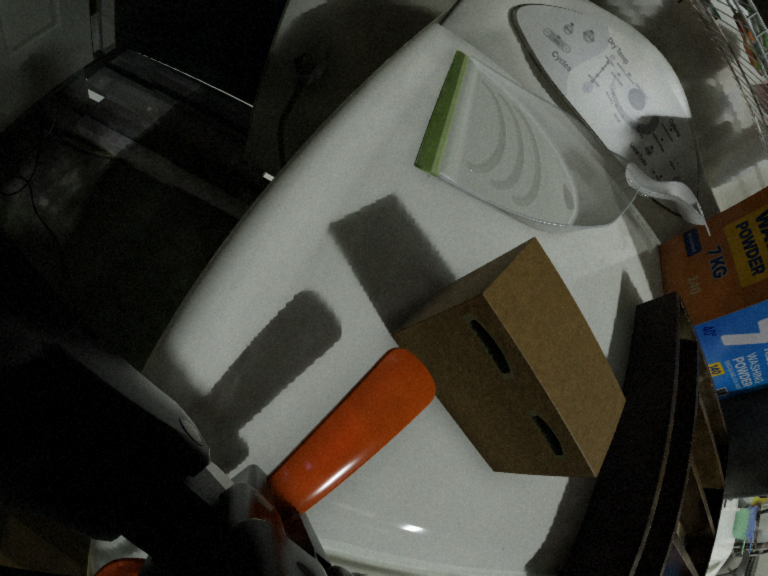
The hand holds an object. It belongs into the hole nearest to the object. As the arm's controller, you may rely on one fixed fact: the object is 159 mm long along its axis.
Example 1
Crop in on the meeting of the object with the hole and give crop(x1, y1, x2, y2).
crop(220, 236, 560, 576)
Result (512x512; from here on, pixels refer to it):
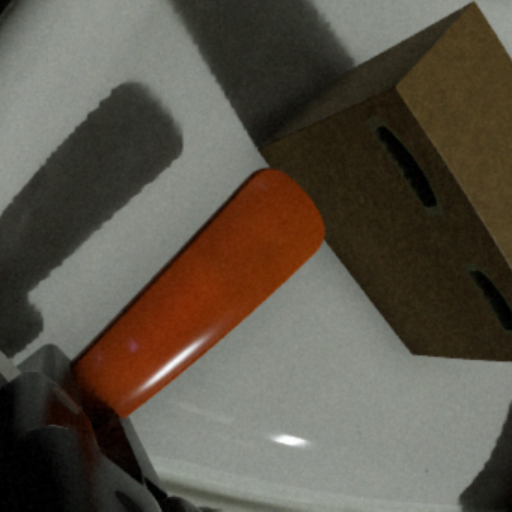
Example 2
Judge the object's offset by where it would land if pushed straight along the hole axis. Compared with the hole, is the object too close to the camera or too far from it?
Too far
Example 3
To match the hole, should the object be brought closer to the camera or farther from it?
Closer
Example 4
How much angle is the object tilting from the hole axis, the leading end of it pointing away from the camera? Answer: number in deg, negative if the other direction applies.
-8
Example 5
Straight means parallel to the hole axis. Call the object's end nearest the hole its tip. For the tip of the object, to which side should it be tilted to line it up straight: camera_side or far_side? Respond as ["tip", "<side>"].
["tip", "far_side"]
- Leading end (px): [304, 193]
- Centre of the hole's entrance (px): [408, 167]
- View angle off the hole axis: 50 degrees
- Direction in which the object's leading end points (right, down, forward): [0.69, -0.57, 0.45]
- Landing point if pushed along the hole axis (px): [353, 144]
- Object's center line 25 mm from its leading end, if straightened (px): [227, 269]
